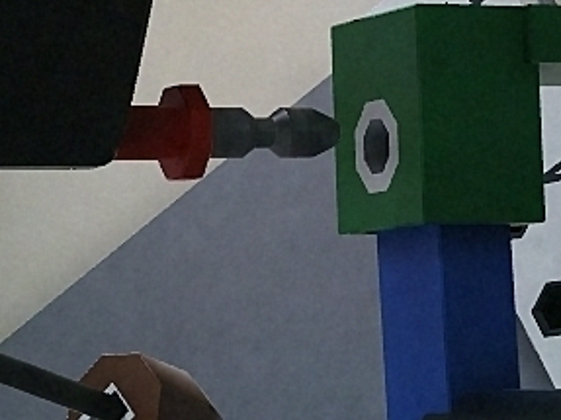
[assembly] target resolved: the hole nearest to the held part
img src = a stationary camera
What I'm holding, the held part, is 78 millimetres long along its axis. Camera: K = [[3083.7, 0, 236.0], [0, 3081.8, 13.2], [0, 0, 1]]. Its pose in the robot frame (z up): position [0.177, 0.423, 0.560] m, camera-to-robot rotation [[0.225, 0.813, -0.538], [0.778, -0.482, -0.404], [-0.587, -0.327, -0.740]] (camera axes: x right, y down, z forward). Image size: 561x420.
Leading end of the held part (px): [336, 132]
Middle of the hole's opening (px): [377, 146]
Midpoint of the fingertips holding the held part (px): [12, 157]
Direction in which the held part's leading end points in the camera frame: [0.91, 0.02, 0.41]
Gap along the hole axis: 5.2 mm
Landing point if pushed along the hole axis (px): [375, 133]

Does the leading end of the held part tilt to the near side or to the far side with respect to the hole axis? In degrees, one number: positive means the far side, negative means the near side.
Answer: -1

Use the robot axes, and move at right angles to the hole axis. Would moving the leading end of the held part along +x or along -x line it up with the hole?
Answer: +x

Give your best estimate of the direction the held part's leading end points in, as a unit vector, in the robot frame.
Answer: [0.00, 0.54, -0.84]

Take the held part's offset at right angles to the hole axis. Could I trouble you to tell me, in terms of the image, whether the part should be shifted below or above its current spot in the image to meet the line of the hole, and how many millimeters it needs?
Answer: Below, 1.6 mm

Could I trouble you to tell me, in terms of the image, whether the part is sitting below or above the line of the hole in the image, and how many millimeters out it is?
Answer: Above, 1.6 mm

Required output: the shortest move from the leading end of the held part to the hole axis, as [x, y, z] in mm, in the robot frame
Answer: [1.5, -0.5, -0.3]
